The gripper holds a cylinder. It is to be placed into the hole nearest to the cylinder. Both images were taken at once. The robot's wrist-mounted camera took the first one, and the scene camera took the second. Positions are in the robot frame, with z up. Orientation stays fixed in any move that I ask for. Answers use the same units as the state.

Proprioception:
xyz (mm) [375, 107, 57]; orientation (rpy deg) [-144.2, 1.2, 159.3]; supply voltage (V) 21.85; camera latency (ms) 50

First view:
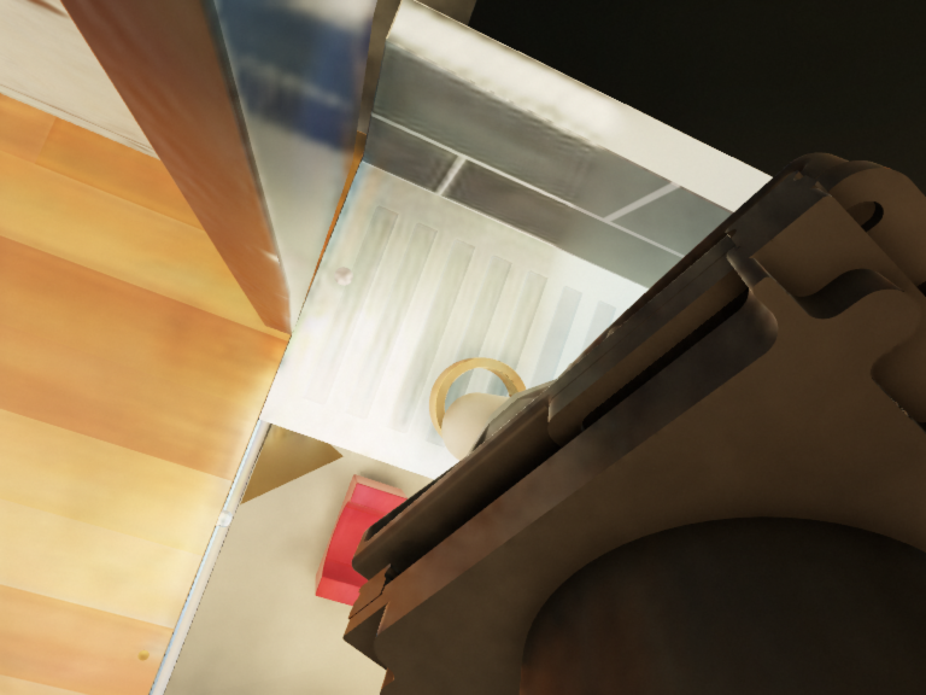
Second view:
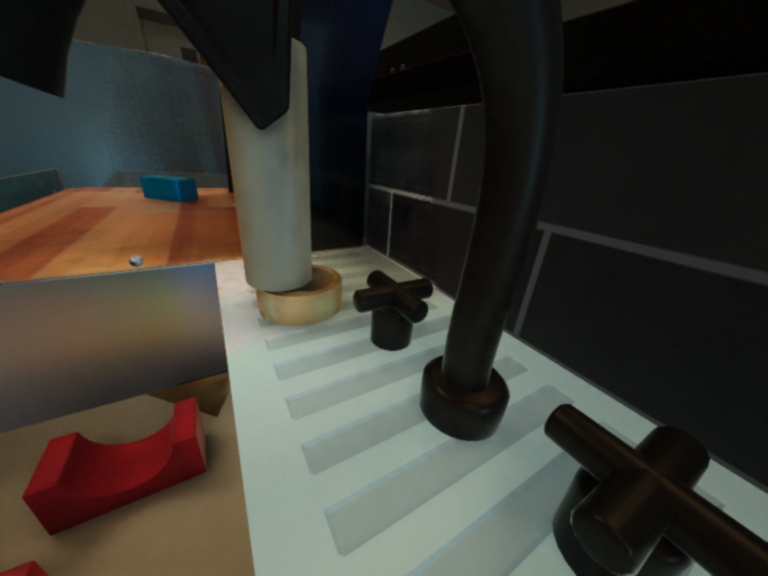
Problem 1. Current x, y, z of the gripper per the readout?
[375, 107, 57]
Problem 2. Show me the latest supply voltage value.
21.85 V
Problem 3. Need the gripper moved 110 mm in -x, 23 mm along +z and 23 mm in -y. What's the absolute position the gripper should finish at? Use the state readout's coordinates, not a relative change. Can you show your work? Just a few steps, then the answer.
Now at [375, 107, 57]
Move by [-110, -23, 23]
x: 375 - 110 = 265
y: 107 - 23 = 84
z: 57 + 23 = 80
Answer: [265, 84, 80]
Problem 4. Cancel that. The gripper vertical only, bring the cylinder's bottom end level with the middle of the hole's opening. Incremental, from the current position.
[0, 0, -1]
